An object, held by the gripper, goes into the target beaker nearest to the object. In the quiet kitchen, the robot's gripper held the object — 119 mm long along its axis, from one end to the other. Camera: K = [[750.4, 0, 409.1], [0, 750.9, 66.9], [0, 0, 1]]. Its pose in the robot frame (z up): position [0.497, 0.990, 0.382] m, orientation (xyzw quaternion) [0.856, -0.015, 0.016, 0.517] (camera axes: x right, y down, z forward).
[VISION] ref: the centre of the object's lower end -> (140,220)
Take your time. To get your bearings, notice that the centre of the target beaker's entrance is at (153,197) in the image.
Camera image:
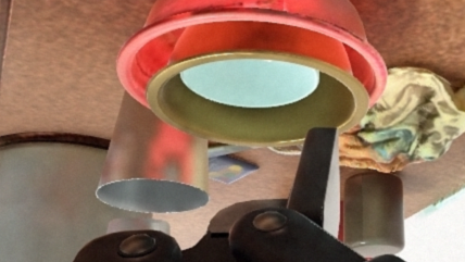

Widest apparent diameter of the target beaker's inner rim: 112 px
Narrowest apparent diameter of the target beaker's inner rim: 33 px
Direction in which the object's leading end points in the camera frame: [0.00, -0.95, 0.32]
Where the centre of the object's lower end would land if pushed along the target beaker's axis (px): (143,196)
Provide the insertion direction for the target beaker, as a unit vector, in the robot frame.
[0.00, 0.00, -1.00]
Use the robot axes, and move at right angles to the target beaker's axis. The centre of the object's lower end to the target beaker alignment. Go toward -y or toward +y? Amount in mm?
Unclear from this view: probably between 10.0 mm -y and 1.0 mm +y. I'd look again from closer, or from another side.
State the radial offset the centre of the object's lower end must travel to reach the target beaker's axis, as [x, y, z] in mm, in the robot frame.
[9.8, -3.1, 0.0]
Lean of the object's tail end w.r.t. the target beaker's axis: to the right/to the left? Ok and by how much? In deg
Right, 0.9°
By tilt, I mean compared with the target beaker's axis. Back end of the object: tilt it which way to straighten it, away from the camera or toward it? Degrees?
Toward the camera, 9.5°
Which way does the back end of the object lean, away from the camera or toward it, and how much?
Away from the camera, 9.5 degrees.
